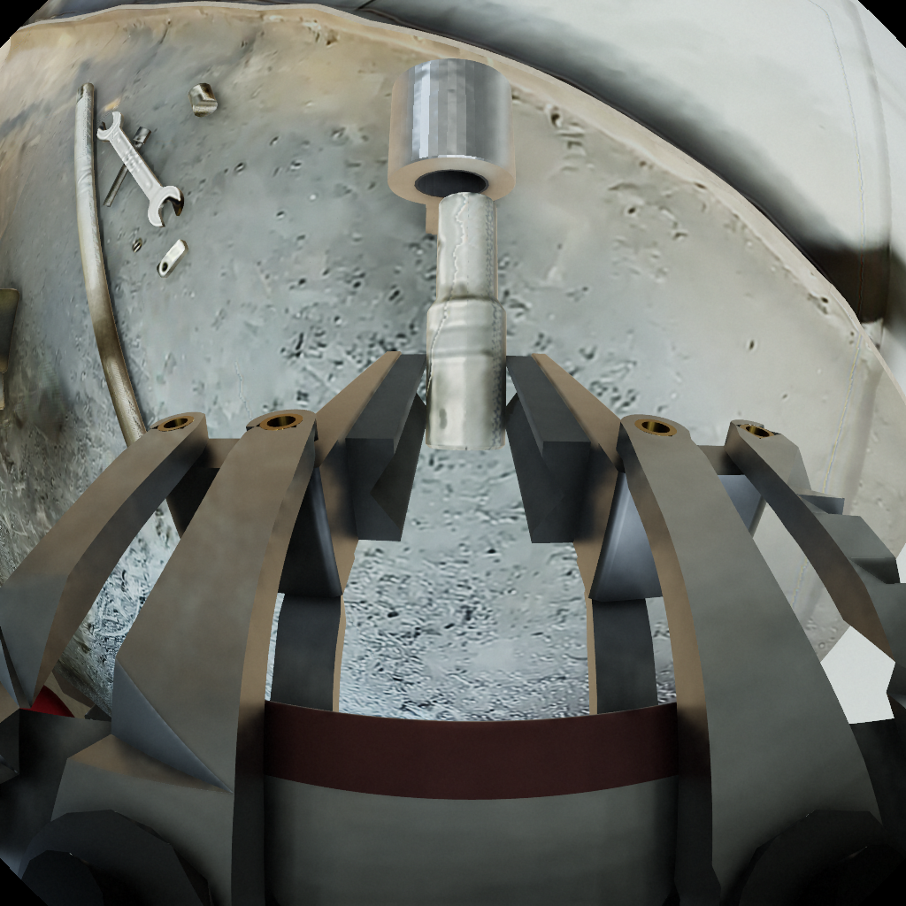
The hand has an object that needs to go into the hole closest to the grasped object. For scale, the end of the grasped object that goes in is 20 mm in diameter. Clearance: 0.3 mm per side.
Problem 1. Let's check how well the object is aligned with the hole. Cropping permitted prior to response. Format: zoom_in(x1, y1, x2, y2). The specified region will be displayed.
zoom_in(290, 100, 640, 450)
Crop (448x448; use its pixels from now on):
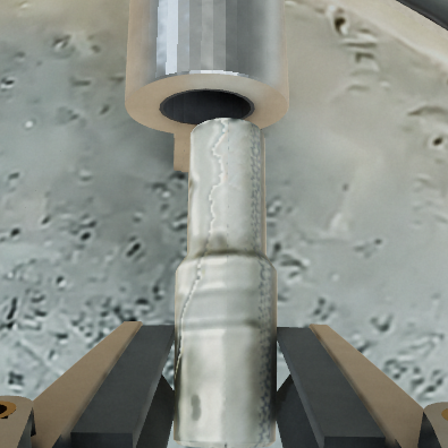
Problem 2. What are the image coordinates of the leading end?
(227, 134)
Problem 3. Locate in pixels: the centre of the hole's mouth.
(207, 108)
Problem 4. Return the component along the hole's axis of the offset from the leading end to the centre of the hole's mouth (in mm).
6.0 mm
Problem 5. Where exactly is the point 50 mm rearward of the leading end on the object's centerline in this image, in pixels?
(226, 332)
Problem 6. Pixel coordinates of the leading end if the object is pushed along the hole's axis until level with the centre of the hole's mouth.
(227, 113)
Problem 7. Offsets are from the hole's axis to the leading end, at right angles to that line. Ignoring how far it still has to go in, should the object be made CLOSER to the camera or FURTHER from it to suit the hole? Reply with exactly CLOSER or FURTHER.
CLOSER
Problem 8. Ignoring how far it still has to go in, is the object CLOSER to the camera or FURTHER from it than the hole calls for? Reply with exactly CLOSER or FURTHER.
FURTHER
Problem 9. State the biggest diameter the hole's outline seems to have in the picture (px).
87 px
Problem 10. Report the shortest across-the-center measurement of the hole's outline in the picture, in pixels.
33 px
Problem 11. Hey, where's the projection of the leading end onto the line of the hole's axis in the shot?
(206, 130)
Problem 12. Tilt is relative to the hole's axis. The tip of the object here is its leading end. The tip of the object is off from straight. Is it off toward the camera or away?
away
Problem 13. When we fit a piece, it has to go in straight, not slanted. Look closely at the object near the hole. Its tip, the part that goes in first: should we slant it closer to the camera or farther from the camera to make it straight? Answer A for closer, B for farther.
A
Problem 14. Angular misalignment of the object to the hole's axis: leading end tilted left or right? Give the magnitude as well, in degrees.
Right, 0.5 degrees
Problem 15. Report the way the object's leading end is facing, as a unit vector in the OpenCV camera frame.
[0.01, -1.00, -0.09]
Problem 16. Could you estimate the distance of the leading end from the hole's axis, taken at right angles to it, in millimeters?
5.6 mm
